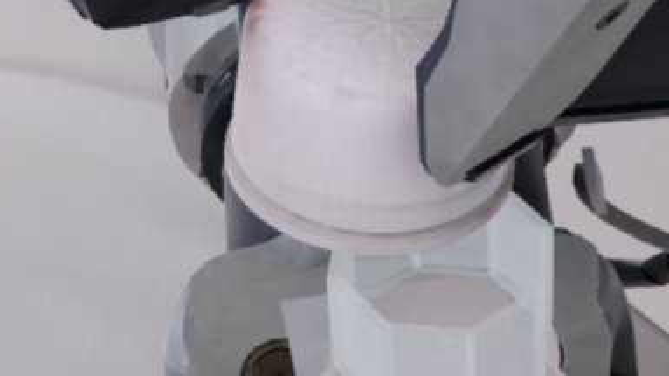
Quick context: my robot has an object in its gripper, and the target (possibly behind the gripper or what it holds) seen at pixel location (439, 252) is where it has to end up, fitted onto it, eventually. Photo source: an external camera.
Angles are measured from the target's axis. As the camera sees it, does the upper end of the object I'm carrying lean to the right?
Yes
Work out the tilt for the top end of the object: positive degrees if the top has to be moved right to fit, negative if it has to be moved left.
-6°
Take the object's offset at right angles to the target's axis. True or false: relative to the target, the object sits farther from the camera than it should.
True
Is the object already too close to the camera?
No
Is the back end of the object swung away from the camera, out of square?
Yes
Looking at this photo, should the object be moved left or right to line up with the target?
It should be moved right.
